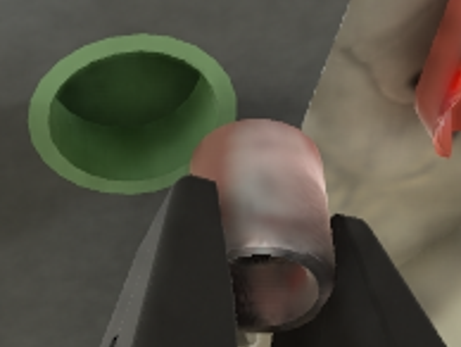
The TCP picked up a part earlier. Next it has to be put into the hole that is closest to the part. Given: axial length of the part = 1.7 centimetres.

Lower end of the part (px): (255, 168)
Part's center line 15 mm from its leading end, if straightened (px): (291, 276)
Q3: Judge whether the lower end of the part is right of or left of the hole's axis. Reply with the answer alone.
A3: Right
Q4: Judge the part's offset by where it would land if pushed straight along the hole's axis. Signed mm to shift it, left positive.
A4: 11.2 mm
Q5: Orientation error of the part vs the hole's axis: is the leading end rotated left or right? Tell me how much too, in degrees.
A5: Right, 10°
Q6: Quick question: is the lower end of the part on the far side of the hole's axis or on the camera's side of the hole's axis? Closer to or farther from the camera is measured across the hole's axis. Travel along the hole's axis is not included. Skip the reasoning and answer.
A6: Far side
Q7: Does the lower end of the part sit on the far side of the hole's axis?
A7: Yes
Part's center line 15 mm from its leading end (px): (262, 278)
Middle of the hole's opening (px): (134, 120)
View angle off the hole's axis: 38°
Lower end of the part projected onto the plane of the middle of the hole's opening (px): (242, 129)
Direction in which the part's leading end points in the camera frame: [0.01, -0.65, 0.76]
